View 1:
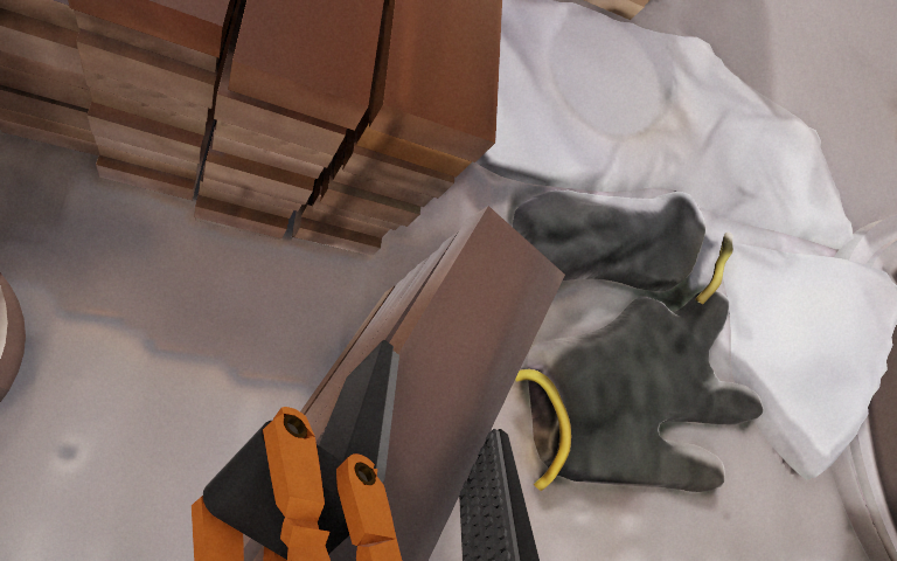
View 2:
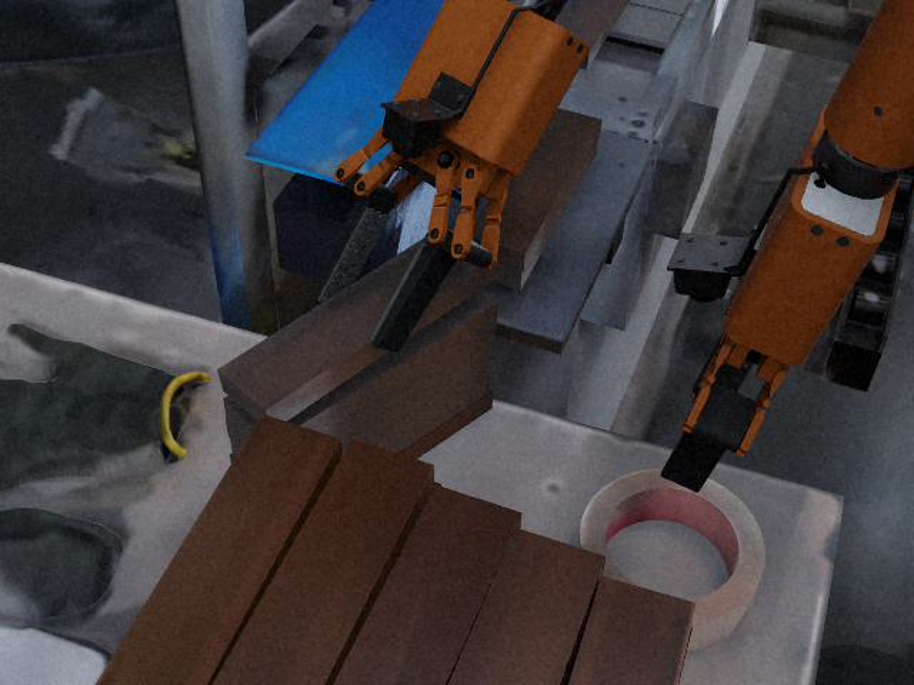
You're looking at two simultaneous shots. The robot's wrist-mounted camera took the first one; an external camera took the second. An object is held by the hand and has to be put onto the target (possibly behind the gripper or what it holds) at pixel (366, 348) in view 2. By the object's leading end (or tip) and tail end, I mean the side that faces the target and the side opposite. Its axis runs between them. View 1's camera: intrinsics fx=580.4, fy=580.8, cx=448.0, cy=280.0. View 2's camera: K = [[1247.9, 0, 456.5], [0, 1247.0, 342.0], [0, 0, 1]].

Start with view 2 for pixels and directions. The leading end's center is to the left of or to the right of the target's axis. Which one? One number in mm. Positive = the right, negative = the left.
0.0

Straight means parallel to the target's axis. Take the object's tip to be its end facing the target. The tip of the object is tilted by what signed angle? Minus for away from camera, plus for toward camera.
+1.9°

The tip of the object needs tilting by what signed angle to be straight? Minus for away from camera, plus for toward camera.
-1.9°

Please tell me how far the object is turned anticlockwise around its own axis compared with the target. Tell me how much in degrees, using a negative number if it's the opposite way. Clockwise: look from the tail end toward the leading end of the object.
1.2

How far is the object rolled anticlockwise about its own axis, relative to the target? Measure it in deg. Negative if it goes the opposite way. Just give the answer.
1.2

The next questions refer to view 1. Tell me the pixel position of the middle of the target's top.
(393, 428)

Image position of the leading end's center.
(406, 426)

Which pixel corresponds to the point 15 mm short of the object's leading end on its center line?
(425, 425)

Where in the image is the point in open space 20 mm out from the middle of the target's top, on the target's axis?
(412, 427)

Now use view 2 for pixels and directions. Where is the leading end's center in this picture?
(365, 331)

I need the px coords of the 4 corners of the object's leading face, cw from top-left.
(223, 391), (448, 244), (498, 276), (270, 432)

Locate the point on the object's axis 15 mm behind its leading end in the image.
(363, 313)

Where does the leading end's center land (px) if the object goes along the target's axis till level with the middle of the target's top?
(366, 348)

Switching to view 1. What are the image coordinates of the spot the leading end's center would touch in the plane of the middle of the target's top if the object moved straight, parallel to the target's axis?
(393, 427)
